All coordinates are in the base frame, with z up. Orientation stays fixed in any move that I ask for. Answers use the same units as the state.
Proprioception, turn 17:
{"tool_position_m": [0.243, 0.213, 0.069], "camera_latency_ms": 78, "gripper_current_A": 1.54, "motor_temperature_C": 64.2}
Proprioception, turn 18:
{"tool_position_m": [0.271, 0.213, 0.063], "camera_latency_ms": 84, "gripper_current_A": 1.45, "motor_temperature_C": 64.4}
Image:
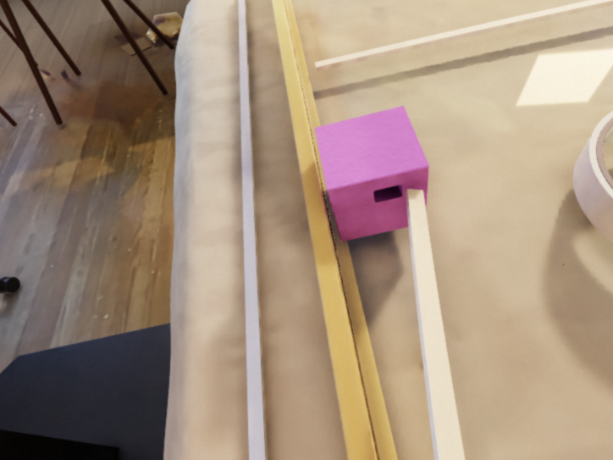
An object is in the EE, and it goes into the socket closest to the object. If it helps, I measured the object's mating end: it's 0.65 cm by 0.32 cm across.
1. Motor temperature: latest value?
64.4 C
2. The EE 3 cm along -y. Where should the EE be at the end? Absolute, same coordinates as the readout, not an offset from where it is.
[0.271, 0.183, 0.063]
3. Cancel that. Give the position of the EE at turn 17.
[0.243, 0.213, 0.069]
